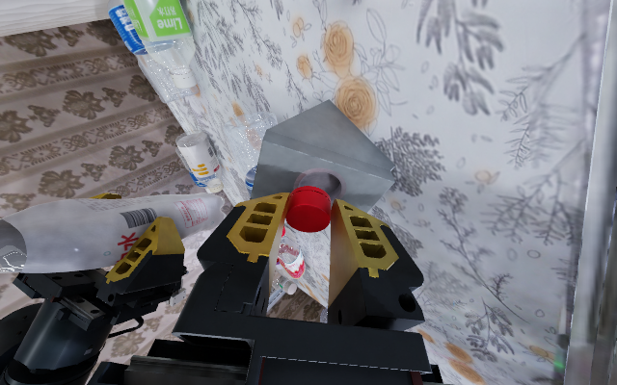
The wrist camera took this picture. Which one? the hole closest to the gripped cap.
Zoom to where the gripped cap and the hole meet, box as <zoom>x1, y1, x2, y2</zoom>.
<zoom>250, 130, 360, 240</zoom>
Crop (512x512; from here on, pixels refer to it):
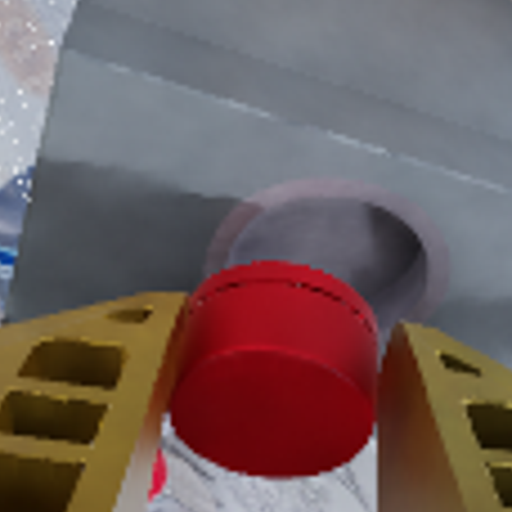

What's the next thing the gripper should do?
Swing the gripped cap's back end 3° to the right, pivoting on its leading end. Move the gripped cap 7 mm to the right and 8 mm away from the viewer. Then guide it straight in.

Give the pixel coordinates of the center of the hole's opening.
(325, 275)

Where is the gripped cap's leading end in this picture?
(279, 332)

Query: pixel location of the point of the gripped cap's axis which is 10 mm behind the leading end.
(272, 383)

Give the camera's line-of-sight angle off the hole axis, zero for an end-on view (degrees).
44

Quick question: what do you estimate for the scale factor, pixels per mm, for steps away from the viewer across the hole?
4.2

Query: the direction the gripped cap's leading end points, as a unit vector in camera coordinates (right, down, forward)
[0.10, -0.70, 0.71]

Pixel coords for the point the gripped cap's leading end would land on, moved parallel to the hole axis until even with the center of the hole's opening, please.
(283, 241)

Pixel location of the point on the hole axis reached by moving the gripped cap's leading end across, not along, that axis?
(325, 367)
